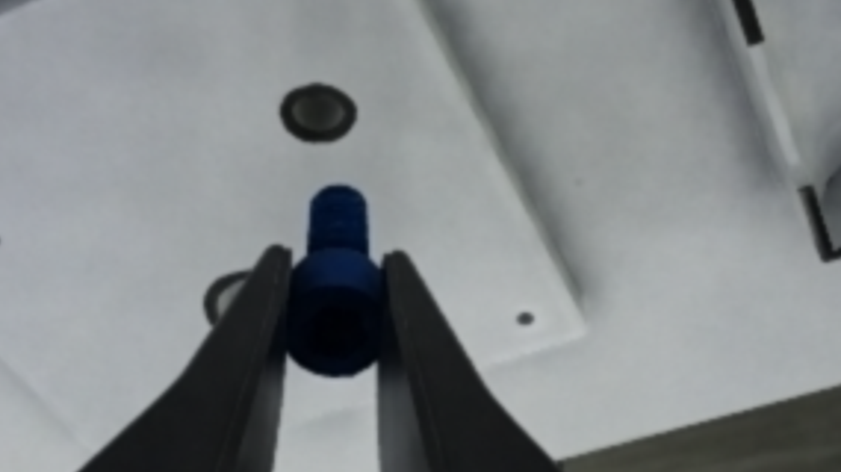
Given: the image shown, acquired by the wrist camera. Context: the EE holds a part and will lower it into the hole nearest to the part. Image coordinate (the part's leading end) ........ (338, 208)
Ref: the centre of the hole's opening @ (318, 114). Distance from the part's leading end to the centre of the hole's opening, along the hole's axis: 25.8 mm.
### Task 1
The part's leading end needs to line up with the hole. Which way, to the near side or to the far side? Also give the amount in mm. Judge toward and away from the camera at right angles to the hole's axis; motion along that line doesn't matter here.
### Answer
3 mm to the far side

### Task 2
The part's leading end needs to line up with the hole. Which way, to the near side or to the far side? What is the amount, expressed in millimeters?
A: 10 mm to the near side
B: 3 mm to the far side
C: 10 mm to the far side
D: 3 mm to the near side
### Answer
B
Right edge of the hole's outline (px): (344, 116)
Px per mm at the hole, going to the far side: 4.7
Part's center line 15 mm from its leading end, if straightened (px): (334, 288)

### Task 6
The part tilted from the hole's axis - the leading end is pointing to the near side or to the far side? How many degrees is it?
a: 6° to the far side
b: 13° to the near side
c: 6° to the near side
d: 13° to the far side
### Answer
d

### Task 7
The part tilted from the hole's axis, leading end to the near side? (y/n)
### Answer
No
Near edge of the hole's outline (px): (319, 93)

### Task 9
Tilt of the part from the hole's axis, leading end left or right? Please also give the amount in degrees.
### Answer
0°
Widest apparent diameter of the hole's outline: 52 px
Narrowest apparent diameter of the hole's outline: 41 px
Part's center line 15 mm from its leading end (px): (335, 268)
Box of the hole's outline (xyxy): [291, 93, 344, 135]
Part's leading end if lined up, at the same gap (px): (307, 223)
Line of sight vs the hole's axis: 38°
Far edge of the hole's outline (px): (316, 135)
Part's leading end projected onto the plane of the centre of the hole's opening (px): (344, 100)
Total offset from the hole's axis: 5 mm
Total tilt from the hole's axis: 13°
